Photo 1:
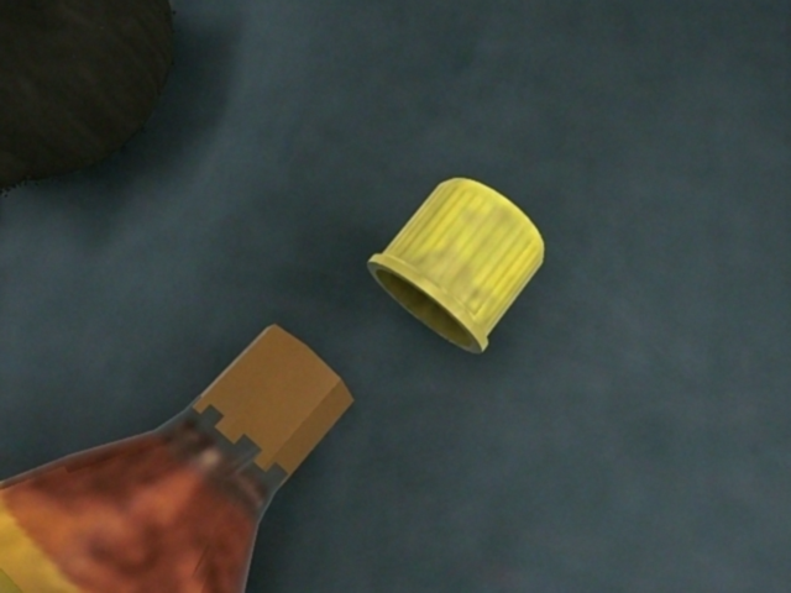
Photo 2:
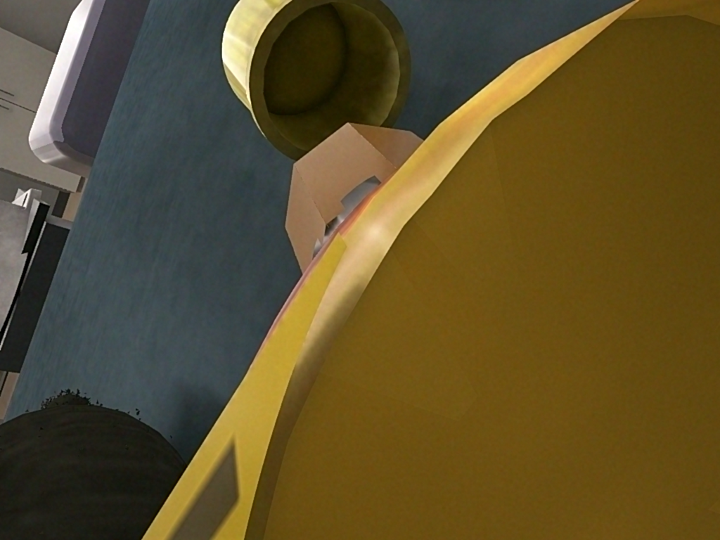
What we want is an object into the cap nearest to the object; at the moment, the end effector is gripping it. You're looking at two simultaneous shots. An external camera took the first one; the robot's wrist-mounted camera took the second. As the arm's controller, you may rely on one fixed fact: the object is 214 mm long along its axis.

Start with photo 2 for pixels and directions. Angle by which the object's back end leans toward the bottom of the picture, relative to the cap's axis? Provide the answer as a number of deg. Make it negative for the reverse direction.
-6
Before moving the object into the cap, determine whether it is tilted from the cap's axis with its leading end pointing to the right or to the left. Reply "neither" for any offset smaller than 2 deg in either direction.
Right
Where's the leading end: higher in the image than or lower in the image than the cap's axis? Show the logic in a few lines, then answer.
Leading end at (364, 202), cap at (334, 83)
Gap along the axis ≈ 25.7 mm
Pushed straight in, it lands at (307, 146)
Its miss has a component of 58.7 px toward the bottom of the picture
Scale that way ≈ 5.1 px/mm
Offset = 58.7 / 5.1 = 11.5 mm
Answer: Lower
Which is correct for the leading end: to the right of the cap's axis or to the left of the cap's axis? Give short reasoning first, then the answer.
Leading end at (364, 202), cap at (334, 83)
Gap along the axis ≈ 25.7 mm
Pushed straight in, it lands at (307, 146)
Its miss has a component of 29.6 px to the left
Scale that way ≈ 4.89 px/mm
Offset = 29.6 / 4.89 = 6.1 mm
Answer: Left
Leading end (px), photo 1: (309, 363)
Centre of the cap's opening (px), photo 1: (423, 308)
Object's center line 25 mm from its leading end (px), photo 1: (229, 450)
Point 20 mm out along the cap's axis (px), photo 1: (368, 377)
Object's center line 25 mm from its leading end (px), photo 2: (419, 275)
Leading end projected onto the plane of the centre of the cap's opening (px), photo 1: (379, 277)
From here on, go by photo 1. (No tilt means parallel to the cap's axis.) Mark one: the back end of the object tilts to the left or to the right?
left
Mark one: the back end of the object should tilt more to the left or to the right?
right
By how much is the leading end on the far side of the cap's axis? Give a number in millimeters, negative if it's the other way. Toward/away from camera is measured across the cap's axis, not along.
4.0
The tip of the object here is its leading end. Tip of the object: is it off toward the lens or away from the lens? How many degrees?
Away from the lens, 12°
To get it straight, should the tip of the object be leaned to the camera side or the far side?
Lean it 12° to the camera side.
